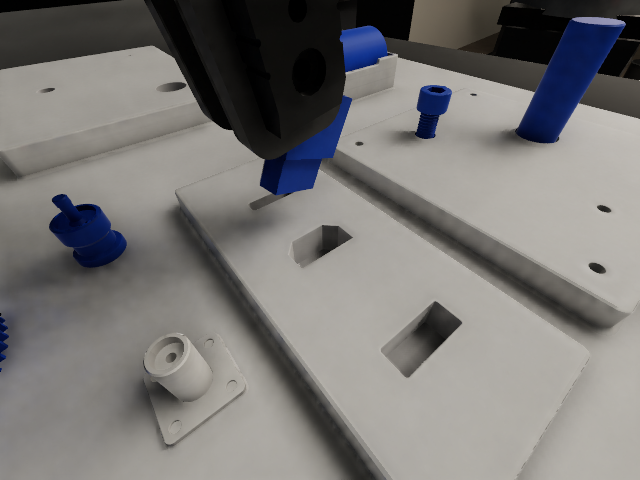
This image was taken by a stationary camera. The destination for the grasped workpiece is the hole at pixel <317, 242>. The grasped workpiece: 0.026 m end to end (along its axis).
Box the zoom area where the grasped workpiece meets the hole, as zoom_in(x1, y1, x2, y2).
zoom_in(190, 110, 400, 320)
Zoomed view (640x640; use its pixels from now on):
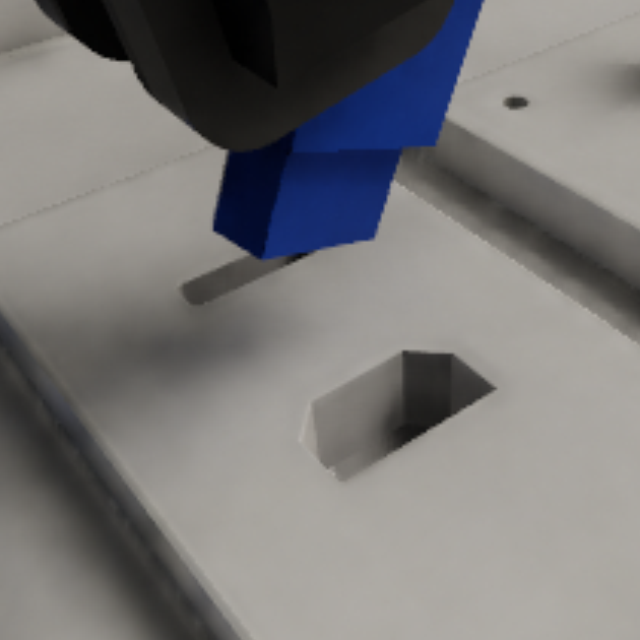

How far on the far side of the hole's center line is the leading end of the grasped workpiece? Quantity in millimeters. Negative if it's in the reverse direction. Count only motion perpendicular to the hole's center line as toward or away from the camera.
10

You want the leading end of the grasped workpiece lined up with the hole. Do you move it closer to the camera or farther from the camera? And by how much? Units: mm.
Closer, 10 mm

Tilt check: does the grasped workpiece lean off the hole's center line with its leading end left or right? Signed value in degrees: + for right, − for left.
-19.7

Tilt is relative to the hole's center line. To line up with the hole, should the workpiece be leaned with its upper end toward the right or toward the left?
Its upper end should be leaned toward the left.

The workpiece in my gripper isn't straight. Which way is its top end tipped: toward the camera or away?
Away from the camera.
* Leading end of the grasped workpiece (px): x=290, y=230
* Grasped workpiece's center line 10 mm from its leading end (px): x=318, y=125
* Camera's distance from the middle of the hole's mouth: 8.4 cm
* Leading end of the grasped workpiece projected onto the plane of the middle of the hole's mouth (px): x=304, y=338
